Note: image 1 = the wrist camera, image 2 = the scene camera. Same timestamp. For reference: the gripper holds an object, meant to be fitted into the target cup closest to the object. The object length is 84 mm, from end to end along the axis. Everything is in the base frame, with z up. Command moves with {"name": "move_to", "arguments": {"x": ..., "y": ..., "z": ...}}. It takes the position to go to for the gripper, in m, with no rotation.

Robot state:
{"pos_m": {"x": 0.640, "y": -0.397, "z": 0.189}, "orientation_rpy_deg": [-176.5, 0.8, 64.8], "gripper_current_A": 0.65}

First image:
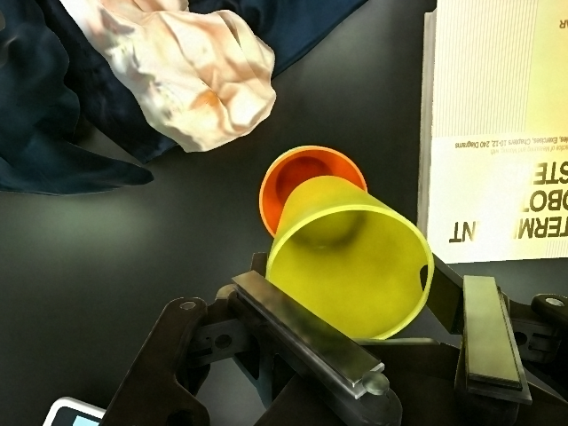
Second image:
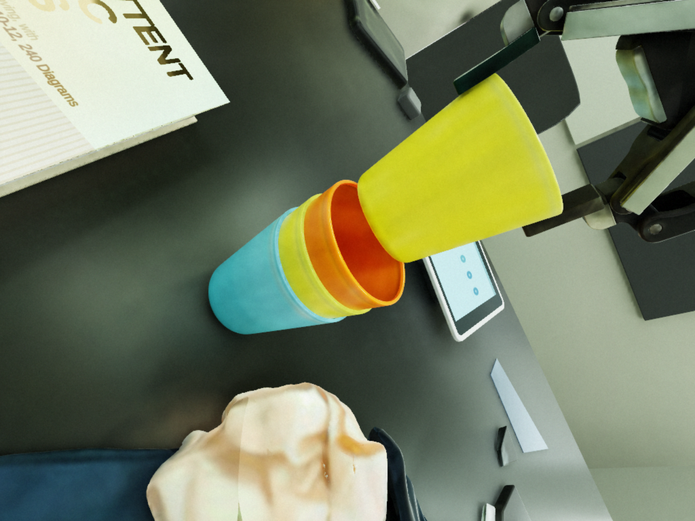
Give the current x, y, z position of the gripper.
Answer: {"x": 0.640, "y": -0.397, "z": 0.189}
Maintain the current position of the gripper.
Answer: {"name": "move_to", "arguments": {"x": 0.640, "y": -0.397, "z": 0.189}}
